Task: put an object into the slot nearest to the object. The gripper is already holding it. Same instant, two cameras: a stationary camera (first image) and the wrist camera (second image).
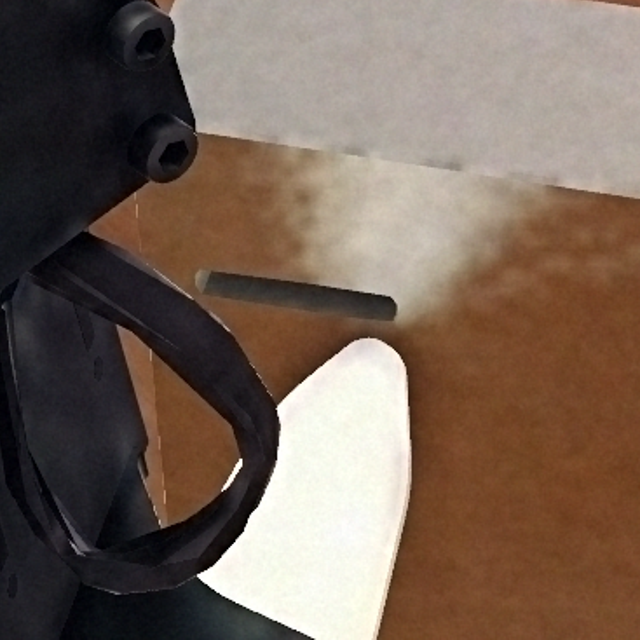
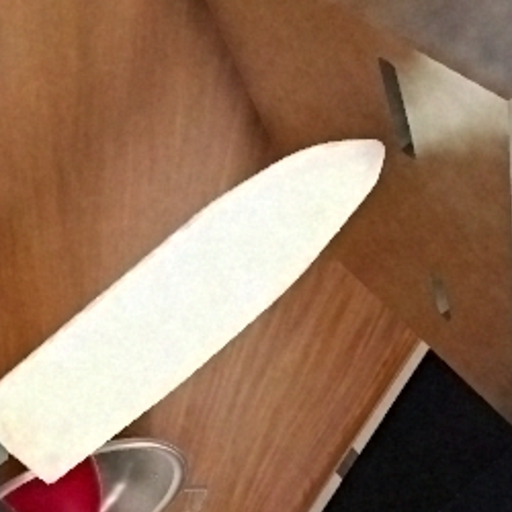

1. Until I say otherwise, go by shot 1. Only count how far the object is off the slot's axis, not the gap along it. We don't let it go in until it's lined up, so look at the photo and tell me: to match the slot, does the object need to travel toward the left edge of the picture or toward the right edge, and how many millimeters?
Toward the left edge, 9 mm

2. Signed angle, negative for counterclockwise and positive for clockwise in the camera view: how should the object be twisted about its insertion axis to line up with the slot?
21°

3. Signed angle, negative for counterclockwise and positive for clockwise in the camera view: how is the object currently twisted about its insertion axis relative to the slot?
-21°
